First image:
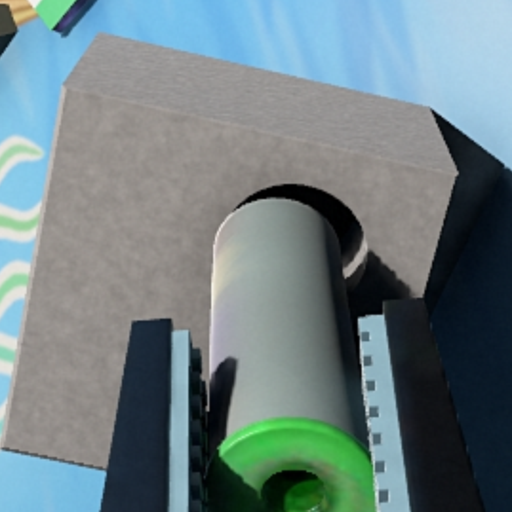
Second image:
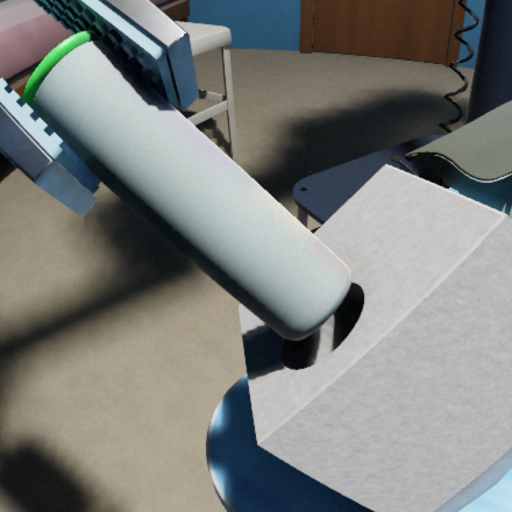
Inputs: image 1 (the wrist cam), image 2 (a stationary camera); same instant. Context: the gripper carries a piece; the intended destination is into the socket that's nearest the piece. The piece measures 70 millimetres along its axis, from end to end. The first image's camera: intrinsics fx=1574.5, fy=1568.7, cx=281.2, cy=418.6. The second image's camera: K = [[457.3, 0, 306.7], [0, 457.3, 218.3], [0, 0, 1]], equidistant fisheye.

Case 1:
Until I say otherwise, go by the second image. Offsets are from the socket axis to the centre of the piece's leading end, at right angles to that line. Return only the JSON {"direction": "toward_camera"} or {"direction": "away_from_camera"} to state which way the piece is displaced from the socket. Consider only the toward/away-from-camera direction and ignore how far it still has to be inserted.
{"direction": "toward_camera"}
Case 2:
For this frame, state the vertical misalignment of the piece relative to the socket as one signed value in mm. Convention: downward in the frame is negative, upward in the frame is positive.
+2.7 mm
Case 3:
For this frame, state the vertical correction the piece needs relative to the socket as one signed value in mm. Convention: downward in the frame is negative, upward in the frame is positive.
-2.7 mm
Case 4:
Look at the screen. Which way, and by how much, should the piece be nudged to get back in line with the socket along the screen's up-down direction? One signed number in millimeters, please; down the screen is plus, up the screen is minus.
+2.7 mm
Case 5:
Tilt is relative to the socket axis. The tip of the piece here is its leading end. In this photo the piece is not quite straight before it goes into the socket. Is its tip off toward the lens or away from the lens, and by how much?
Toward the lens, 8°
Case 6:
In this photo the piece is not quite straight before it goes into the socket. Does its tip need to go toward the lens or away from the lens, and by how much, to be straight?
Away from the lens, 8°
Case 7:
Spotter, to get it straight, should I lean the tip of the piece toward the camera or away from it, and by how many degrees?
Away from the camera, 8°
